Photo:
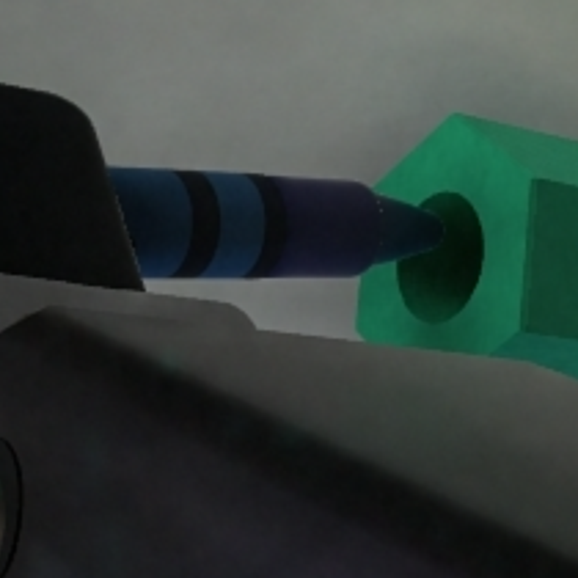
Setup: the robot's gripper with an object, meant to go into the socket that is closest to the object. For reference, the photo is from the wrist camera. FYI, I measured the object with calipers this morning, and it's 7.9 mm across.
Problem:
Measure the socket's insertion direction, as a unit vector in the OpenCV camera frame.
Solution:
[0.74, 0.18, 0.65]

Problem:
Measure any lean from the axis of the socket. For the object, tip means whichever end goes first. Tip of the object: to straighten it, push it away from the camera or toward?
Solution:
Toward

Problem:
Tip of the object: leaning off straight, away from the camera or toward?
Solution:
Away

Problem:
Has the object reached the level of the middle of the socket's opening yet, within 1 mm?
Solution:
yes

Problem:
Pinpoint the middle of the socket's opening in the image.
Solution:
x=439, y=257

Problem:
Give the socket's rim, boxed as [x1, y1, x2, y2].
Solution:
[396, 191, 483, 324]

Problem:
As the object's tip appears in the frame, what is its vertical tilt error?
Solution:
Tip tilted up

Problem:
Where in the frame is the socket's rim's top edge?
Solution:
x=450, y=191

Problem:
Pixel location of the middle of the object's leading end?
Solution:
x=438, y=231

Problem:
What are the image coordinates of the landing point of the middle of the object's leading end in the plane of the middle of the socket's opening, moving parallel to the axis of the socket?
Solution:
x=444, y=232

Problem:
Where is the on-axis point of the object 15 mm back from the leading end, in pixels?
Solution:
x=291, y=227
